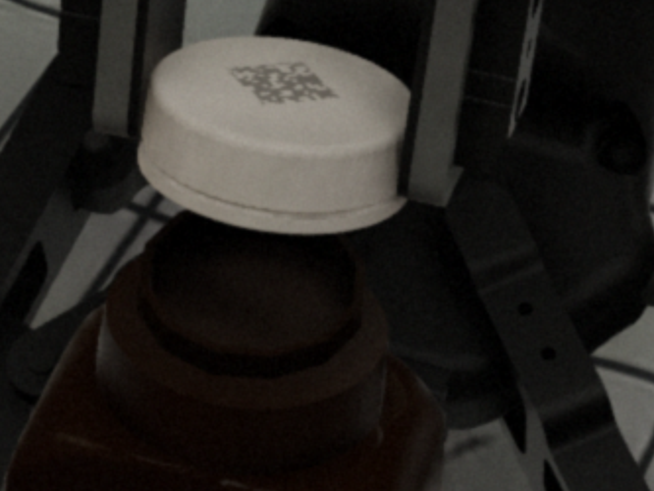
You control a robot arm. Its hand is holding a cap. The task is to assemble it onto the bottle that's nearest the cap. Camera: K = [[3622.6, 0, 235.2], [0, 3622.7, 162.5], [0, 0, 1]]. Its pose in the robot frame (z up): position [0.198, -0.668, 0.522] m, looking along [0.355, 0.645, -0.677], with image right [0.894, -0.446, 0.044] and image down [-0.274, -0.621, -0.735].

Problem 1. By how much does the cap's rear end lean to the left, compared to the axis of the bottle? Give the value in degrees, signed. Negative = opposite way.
-4

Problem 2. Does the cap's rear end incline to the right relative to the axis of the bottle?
yes

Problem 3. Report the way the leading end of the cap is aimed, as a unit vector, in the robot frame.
[-0.20, -0.23, -0.95]

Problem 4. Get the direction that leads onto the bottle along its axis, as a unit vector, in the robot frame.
[0.00, 0.00, -1.00]

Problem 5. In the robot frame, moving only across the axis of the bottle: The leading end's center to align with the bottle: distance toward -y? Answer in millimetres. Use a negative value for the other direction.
0.9

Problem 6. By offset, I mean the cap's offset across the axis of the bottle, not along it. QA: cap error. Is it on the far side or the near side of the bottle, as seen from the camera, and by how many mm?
Far side, 2.1 mm

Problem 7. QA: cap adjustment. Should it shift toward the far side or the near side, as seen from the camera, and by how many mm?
Near side, 2.1 mm

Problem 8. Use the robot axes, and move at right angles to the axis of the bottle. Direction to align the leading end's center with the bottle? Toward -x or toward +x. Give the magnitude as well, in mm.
-x, 2.8 mm

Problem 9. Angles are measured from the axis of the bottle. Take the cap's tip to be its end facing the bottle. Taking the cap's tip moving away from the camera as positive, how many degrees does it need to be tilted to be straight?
17°

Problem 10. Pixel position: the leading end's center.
(273, 172)

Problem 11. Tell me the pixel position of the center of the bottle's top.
(253, 274)

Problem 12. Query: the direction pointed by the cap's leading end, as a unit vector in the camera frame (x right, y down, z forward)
[-0.12, 0.90, 0.43]

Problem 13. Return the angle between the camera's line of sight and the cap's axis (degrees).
64 degrees

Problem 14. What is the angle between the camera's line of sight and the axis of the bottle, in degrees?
46 degrees

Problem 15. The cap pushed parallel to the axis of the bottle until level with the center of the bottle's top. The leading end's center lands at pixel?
(267, 264)

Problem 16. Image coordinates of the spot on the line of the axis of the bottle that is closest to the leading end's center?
(259, 181)
